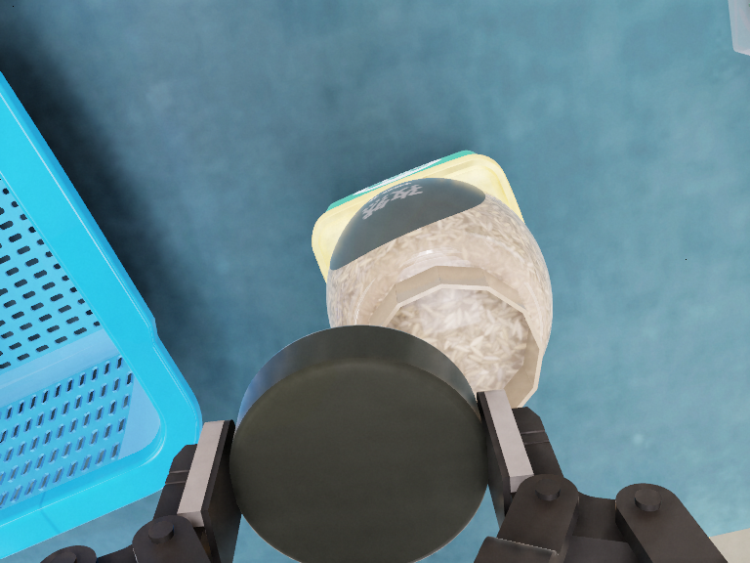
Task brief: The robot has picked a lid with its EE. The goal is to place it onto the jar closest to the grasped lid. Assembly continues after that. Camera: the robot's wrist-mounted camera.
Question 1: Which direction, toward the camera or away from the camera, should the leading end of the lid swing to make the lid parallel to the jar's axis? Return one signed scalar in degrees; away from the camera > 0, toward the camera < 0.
1.5

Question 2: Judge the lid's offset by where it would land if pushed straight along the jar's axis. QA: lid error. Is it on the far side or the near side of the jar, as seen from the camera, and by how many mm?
Near side, 9.6 mm

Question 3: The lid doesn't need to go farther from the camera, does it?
Yes, it does.
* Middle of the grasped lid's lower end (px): (359, 429)
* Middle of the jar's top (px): (455, 364)
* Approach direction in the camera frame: [-0.03, -0.38, 0.92]
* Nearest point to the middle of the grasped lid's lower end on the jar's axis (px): (476, 443)
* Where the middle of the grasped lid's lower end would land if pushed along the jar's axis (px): (357, 351)
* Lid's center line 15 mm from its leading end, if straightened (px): (360, 463)
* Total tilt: 1.5°
